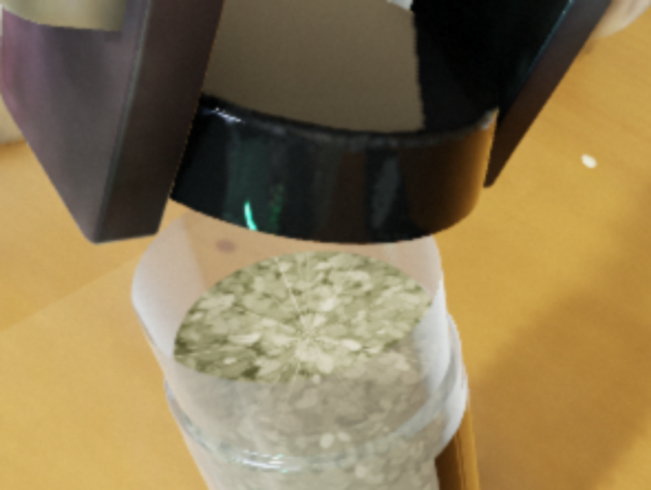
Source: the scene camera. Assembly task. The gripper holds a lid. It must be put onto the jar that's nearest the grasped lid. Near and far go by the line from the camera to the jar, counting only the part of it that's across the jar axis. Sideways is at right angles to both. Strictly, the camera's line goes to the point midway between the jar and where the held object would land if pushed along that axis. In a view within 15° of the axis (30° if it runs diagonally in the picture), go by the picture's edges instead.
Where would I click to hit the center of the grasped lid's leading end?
(301, 145)

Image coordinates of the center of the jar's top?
(309, 336)

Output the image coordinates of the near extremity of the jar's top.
(334, 433)

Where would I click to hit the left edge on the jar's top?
(172, 364)

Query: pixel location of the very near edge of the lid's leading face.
(338, 245)

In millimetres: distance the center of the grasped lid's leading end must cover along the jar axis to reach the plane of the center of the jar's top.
25.6 mm

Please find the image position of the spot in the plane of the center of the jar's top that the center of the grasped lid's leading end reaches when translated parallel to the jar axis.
(340, 300)

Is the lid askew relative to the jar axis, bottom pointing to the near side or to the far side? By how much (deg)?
Near side, 6°

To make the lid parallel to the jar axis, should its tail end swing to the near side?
Yes

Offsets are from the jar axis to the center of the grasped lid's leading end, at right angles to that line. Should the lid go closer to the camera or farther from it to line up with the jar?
Closer

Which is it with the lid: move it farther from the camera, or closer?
Move it closer to the camera, 6.0 mm.

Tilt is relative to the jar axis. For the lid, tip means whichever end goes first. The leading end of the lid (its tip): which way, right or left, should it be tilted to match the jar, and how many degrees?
Right, 17°

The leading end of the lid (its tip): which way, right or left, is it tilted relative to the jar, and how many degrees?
Left, 17°
